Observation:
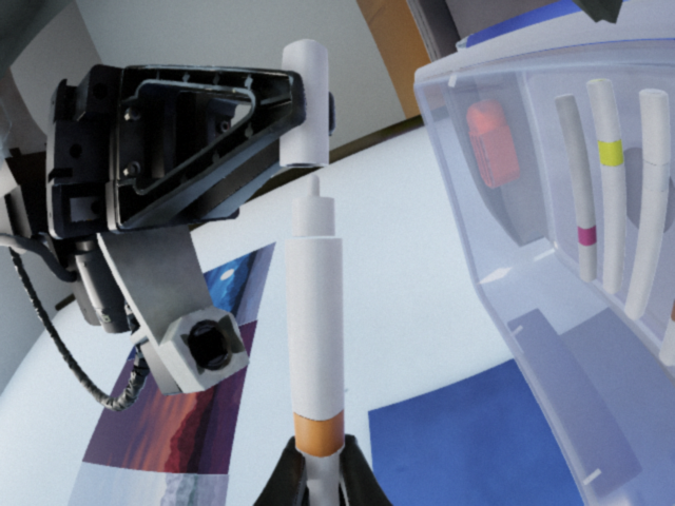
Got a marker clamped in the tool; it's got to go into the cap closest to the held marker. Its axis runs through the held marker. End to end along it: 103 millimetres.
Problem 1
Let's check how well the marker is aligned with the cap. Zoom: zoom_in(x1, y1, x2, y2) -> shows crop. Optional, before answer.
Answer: zoom_in(190, 100, 410, 320)
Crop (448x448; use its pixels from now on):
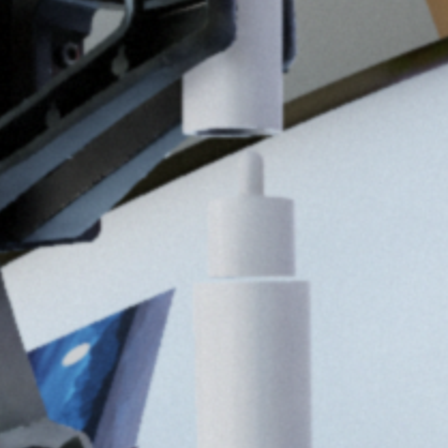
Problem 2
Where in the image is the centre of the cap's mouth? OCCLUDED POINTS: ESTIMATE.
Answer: (232, 132)
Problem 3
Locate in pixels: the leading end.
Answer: (251, 150)
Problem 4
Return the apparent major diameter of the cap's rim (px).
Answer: 79
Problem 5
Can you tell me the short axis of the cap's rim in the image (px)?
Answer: 8
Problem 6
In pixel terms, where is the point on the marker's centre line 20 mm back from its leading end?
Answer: (253, 318)
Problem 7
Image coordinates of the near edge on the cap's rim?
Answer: (232, 127)
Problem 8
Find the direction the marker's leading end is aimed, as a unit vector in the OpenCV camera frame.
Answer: [-0.01, -1.00, -0.04]
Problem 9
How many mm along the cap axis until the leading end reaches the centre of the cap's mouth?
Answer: 3.6 mm
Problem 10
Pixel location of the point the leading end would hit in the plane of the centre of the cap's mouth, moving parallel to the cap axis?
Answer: (251, 120)
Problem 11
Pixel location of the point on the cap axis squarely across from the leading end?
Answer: (233, 157)
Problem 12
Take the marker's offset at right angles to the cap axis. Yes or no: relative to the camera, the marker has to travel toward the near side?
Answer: No
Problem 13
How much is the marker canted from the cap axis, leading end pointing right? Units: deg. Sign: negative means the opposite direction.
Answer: 0
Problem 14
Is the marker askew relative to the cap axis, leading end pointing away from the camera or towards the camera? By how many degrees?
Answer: 8 deg away
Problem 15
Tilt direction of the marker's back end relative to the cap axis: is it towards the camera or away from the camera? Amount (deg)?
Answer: 8 deg towards
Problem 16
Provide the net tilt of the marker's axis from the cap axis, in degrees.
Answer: 8
